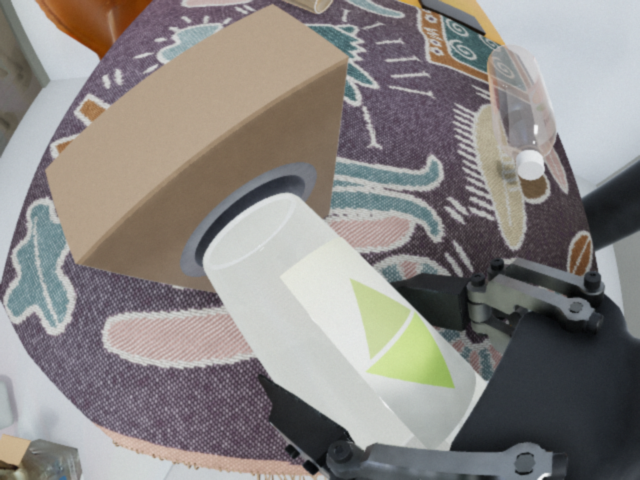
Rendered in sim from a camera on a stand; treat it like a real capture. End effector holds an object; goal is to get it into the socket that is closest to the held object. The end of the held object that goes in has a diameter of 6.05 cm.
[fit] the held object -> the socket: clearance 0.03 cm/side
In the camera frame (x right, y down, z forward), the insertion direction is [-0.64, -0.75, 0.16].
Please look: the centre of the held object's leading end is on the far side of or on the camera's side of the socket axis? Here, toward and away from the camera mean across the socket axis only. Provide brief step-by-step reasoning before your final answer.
Leading end at [247, 232], socket at [252, 224]
Gap along the axis ≈ -0.4 mm
Pushed straight in, it lands at [247, 233]
Its miss has a component of 3.9 px away from the camera
Scale that way ≈ 0.72 px/mm
Offset = 3.9 / 0.72 = 5.4 mm
So: far side
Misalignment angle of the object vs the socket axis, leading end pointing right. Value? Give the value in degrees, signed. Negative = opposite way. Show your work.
Leading end at [247, 232]
50 mm back along its center line: [316, 315]
If it were straight, that would be at [315, 317]
The difference has a component of 2.1 px right
At about 2.25 px/mm, that's 2.1 / 2.25 = 0.9 mm
Its tail end leans asin(0.9 / 50) = 1° that way, so its leading end points left
So: -1
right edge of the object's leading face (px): [291, 197]
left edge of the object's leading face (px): [204, 268]
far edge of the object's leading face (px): [257, 244]
